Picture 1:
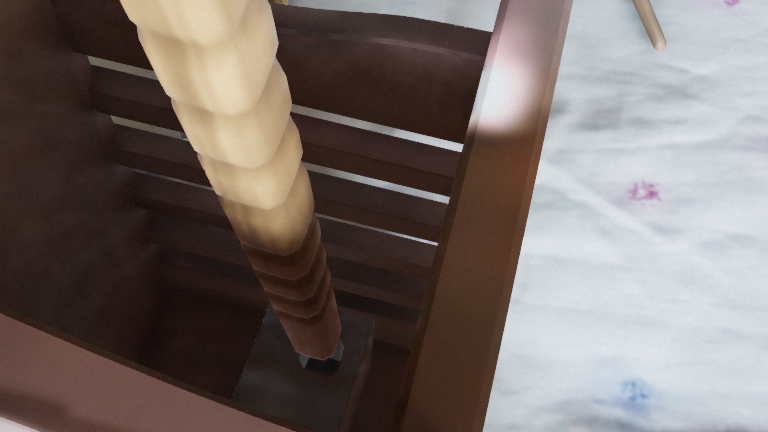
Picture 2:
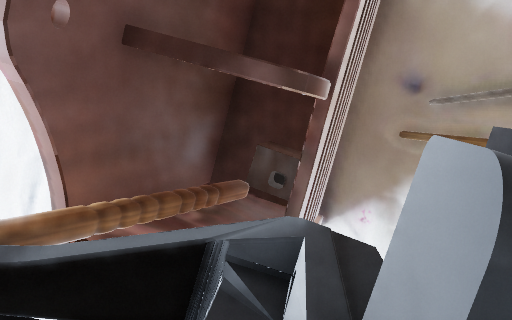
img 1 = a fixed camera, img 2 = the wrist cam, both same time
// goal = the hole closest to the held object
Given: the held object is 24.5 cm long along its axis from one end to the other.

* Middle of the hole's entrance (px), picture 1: (321, 353)
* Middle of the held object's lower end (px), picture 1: (316, 336)
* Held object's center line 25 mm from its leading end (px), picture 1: (303, 297)
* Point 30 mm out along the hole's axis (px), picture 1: (319, 292)
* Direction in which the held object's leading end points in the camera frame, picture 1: [0.00, 0.33, 0.94]
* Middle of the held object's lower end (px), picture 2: (241, 188)
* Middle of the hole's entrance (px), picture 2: (276, 179)
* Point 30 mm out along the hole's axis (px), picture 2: (263, 188)
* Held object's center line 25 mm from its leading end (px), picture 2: (215, 194)
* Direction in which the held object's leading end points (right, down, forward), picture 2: [0.38, -0.03, 0.93]
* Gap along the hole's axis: 33.0 mm
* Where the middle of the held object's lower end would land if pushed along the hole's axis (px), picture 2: (259, 179)
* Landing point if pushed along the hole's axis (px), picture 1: (320, 397)

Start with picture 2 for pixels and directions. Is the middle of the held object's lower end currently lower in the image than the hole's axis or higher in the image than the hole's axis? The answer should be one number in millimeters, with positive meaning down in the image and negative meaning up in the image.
-0.2

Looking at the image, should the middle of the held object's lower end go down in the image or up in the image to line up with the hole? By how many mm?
0.2 mm down

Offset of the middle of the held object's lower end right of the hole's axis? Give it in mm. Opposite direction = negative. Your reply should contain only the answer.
-8.8

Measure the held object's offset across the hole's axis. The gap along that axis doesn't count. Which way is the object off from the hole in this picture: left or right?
left

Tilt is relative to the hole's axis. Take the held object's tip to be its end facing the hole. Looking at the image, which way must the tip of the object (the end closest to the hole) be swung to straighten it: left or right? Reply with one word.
left

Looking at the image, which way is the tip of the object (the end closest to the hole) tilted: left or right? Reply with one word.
right

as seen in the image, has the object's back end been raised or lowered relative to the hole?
it's been raised.

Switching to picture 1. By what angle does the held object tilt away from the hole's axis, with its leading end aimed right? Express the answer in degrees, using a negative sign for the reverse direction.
3
